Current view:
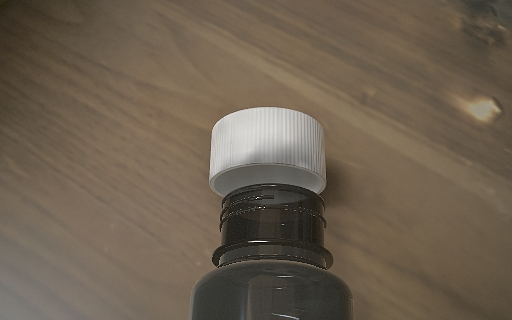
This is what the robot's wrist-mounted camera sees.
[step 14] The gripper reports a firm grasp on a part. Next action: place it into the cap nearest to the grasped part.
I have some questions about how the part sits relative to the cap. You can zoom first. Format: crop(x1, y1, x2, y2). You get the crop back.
crop(160, 80, 400, 320)
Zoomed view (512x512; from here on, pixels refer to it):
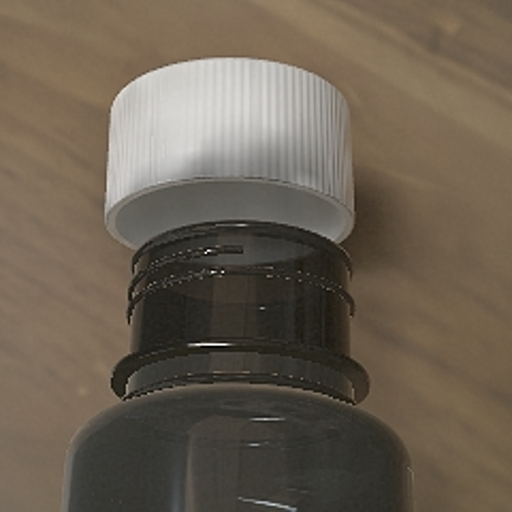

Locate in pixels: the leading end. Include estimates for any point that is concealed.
(241,264)

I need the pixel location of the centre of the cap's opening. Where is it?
(229,225)

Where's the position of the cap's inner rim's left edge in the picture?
(114,225)

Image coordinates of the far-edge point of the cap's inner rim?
(230,264)

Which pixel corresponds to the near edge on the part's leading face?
(242,216)

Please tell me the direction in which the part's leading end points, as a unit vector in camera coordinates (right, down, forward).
[0.03, -0.88, 0.47]

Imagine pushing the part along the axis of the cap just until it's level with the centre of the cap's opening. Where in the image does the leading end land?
(241,229)

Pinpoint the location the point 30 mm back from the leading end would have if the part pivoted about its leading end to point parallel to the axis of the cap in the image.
(241,472)

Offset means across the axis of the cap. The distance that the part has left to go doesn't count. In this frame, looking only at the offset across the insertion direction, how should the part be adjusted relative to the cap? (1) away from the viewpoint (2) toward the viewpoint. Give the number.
2

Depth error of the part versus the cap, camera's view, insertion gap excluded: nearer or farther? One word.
farther

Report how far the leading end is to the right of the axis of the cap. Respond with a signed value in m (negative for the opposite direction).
0.0018

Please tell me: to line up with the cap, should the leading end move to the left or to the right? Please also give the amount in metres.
Left, 0.0018 m

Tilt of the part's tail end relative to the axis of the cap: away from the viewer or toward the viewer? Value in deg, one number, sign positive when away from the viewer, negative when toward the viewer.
-4

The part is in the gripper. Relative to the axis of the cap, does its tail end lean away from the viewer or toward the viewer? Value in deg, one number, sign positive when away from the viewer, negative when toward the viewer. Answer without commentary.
-4

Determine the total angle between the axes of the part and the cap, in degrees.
4°
